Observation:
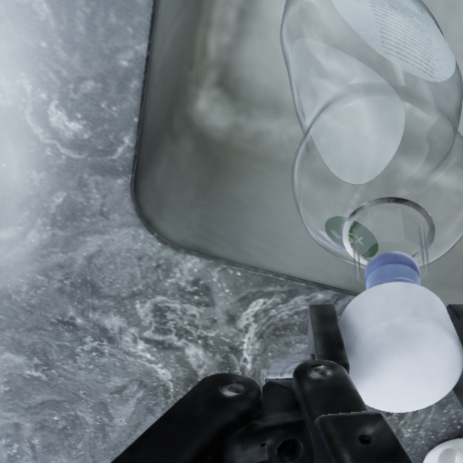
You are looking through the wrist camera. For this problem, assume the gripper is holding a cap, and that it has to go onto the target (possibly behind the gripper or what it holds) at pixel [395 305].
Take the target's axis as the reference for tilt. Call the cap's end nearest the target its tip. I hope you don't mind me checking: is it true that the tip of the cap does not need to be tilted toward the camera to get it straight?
No
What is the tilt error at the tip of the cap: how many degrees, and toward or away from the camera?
13° away from the camera
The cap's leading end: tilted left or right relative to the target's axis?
left
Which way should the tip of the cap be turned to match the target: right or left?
Right
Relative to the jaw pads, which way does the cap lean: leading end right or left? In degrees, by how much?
0°
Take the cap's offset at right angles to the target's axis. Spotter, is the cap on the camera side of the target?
Yes
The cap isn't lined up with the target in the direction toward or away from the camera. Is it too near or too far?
Too near
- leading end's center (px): (393, 329)
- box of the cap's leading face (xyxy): [337, 281, 448, 373]
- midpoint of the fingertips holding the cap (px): (392, 333)
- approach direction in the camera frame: [0.06, -0.66, 0.75]
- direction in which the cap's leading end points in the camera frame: [-0.03, -0.46, 0.89]
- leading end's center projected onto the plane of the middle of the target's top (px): (390, 296)
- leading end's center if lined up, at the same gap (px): (398, 337)
